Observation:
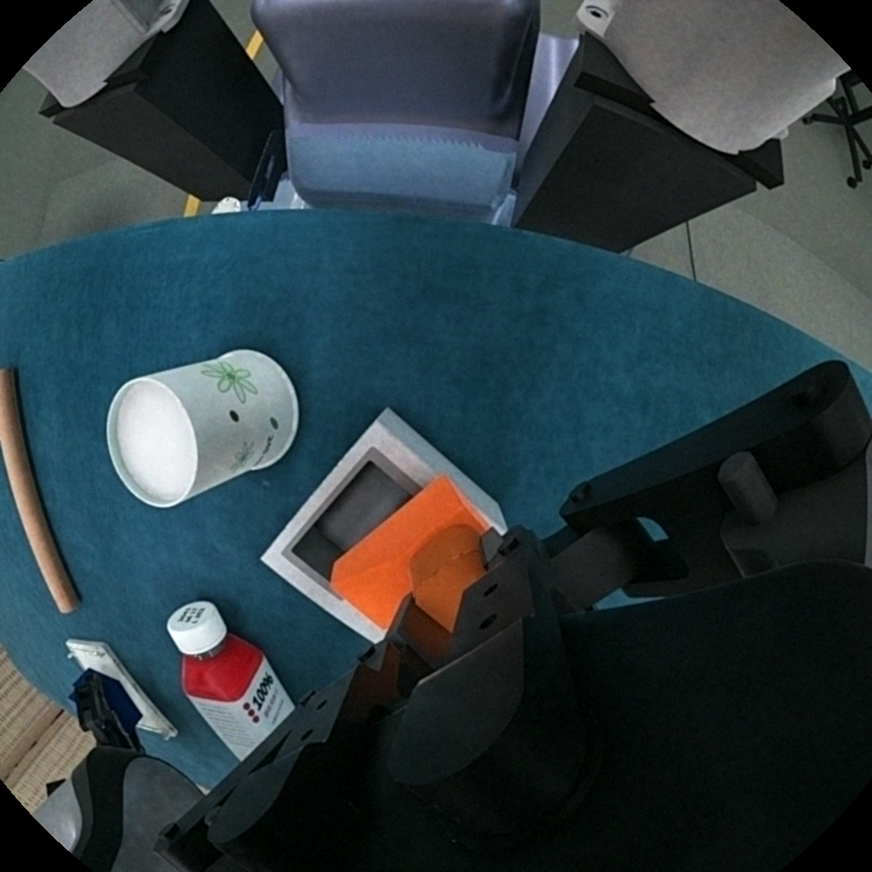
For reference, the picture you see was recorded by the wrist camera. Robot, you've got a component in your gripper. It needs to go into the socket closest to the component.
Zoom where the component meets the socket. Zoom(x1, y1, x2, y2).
zoom(210, 370, 640, 800)
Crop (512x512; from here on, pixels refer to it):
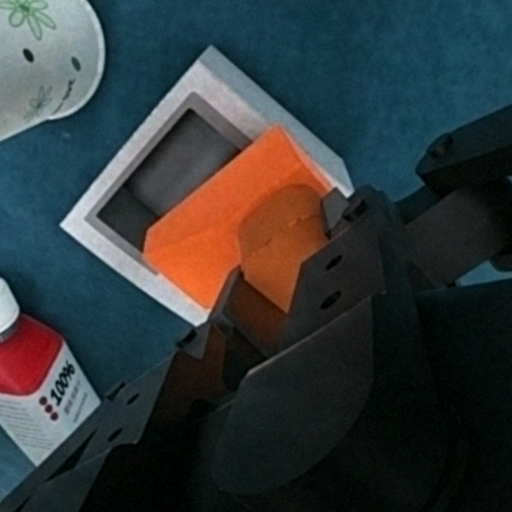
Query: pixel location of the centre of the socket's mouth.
[171, 193]
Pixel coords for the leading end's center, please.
[238, 209]
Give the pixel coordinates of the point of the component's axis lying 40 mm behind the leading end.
[250, 270]
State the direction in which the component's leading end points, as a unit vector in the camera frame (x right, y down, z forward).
[-0.15, -0.18, 0.97]
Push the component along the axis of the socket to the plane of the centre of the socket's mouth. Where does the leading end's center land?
[240, 191]
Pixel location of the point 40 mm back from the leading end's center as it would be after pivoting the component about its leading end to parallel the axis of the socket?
[229, 273]
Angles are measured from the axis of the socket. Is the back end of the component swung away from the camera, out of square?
No
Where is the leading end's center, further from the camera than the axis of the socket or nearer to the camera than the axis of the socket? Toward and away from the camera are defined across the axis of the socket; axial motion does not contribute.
nearer
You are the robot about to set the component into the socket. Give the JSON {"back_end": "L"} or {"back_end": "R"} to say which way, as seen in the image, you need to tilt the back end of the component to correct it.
{"back_end": "L"}
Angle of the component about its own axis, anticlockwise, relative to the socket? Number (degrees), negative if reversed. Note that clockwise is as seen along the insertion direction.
-8.4
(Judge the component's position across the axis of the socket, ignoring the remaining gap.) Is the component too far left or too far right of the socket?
right
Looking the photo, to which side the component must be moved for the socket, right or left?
Left
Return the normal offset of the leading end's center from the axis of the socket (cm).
2.8 cm
